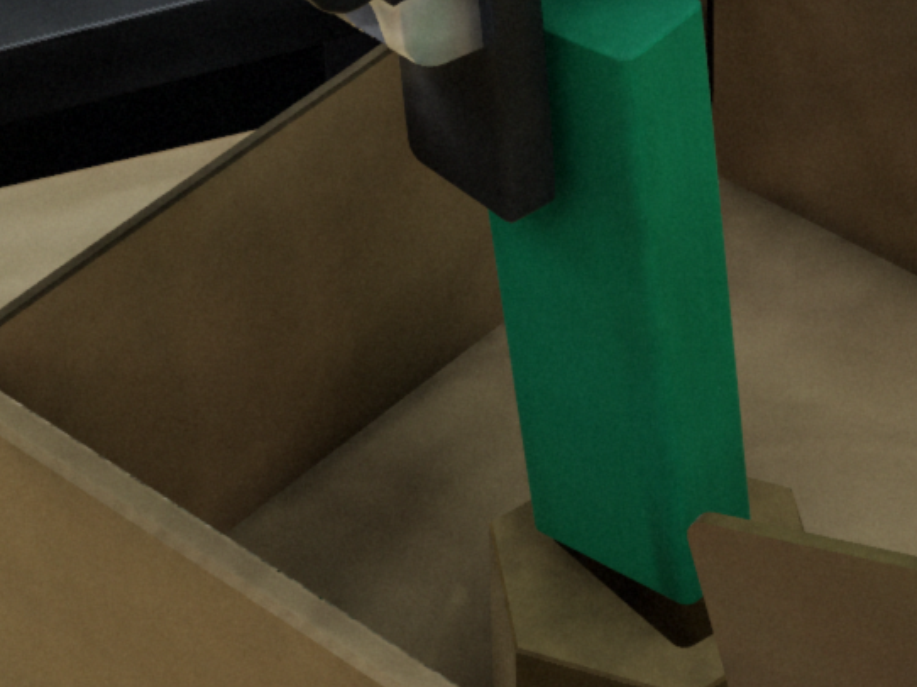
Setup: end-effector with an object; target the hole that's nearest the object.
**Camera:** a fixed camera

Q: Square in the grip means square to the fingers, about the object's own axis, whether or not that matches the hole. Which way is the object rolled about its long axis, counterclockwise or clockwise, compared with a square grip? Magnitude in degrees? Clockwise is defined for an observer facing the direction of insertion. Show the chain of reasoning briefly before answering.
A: Across its bottom, its midline runs from (564, 497) to (724, 578)
Square in the fingers, that would run from (576, 488) to (712, 587)
So it's rolled about 10° counterclockwise
So: counterclockwise, 10 deg

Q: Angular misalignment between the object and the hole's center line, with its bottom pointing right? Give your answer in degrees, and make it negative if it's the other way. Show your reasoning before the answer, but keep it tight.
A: Bottom at (643, 537)
50 mm back along its center line: (608, 252)
If it were straight, that would be at (647, 259)
The difference has a component of 39.5 px left
At about 7.81 px/mm, that's 39.5 / 7.81 = 5.1 mm
Its top leans asin(5.1 / 50) = 6° that way, so its bottom points right
So: +6

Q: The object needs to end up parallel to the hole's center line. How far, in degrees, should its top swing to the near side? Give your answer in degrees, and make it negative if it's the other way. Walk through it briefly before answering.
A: Bottom at (643, 537)
50 mm back along its center line: (608, 252)
If it were straight, that would be at (647, 259)
The difference has a component of 8.2 px to the far side
At about 5.04 px/mm, that's 8.2 / 5.04 = 1.6 mm
Its top leans asin(1.6 / 50) = 2° that way, so its bottom points to the near side
So: +2

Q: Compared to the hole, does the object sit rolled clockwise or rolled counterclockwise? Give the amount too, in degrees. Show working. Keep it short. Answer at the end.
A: Across its bottom, its midline runs from (564, 497) to (724, 578)
Matched to the hole, that would run from (577, 487) to (711, 588)
So it's rolled about 10° counterclockwise
So: counterclockwise, 10 deg
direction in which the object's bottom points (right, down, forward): [0.14, 0.77, 0.62]
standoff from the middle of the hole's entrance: 5.8 mm
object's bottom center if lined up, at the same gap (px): (657, 536)
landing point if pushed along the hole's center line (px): (642, 566)
